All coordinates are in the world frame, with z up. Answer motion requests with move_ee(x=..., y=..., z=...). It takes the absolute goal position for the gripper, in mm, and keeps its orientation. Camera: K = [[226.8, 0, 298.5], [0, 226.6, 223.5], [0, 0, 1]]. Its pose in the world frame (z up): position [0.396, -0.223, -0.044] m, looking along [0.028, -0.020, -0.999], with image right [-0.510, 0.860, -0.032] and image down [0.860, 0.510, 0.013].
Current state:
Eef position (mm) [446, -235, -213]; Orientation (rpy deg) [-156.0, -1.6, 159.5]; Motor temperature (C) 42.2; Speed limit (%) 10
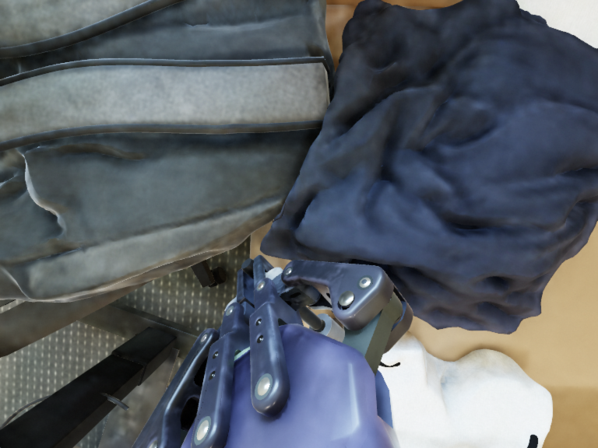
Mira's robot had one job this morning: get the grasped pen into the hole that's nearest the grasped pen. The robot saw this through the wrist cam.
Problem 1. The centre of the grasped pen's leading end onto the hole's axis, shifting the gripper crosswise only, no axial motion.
move_ee(x=446, y=-236, z=-215)

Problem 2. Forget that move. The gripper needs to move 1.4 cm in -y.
move_ee(x=446, y=-249, z=-213)
